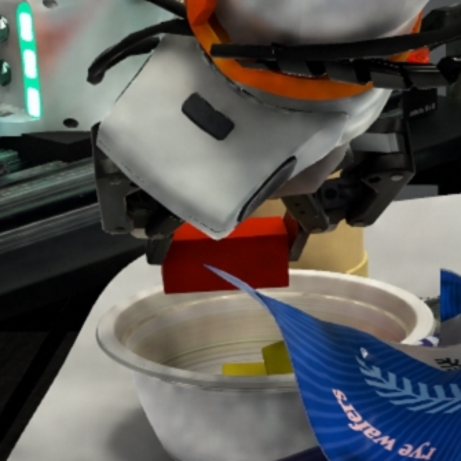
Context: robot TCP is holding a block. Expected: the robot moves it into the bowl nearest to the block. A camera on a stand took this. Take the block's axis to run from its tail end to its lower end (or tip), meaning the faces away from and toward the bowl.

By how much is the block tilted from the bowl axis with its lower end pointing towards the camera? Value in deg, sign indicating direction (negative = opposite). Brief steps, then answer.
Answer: If it were straight, the block would be seen about 72° from end-on
It's seen about 71° from end-on
Its tail end leans 72 - 71 = 1° towards the camera, so its lower end points away from the camera
Final answer: -1
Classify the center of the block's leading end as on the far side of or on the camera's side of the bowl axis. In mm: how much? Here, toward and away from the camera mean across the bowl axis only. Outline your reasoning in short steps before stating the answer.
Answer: Lower end at (224,281), bowl at (265,321)
Gap along the axis ≈ 10.2 mm
Pushed straight in, it lands at (225,301)
Its miss has a component of 21.0 px away from the camera
Scale that way ≈ 0.7 px/mm
Offset = 21.0 / 0.7 = 30.0 mm
Final answer: 30.0 mm to the far side
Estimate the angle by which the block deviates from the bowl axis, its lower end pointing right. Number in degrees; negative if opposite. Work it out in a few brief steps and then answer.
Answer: Lower end at (224,281)
20 mm back along its center line: (223,241)
If it were straight, that would be at (223,241)
The difference has a component of 0.3 px right
At about 2.12 px/mm, that's 0.3 / 2.12 = 0.1 mm
Its tail end leans asin(0.1 / 20) = 0° that way
Final answer: 0
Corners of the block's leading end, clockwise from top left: (161,275), (283,268), (289,287), (164,294)
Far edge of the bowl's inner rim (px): (262,274)
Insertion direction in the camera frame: [0.04, 0.97, 0.25]
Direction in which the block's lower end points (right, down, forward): [0.03, 0.97, 0.26]
